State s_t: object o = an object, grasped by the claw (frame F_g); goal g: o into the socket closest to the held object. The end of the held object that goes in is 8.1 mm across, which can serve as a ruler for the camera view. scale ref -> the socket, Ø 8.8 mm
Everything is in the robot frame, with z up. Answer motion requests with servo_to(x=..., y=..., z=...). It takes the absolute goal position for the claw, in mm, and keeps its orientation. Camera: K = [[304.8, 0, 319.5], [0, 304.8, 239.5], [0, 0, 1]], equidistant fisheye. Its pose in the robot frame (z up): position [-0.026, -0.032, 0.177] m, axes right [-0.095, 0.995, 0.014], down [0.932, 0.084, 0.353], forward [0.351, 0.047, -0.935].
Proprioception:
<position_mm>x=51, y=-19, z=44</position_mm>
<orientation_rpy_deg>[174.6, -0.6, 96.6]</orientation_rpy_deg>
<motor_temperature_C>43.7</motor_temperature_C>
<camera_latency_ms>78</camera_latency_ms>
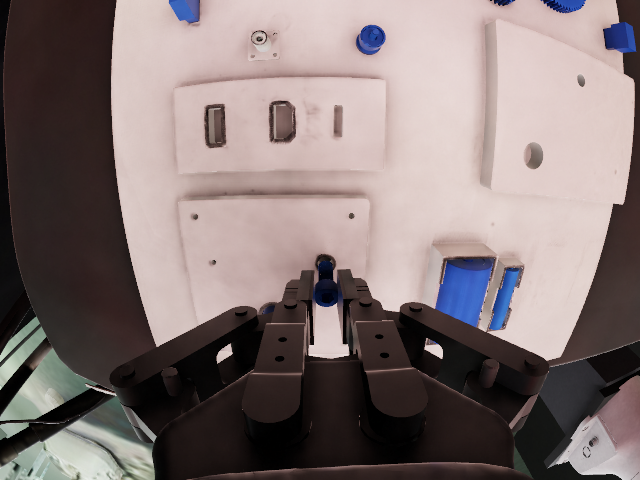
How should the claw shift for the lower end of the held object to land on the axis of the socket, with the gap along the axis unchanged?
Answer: servo_to(x=51, y=-19, z=44)
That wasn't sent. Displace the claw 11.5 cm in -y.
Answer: servo_to(x=51, y=-134, z=44)
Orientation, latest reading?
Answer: [174.6, -0.6, 96.6]
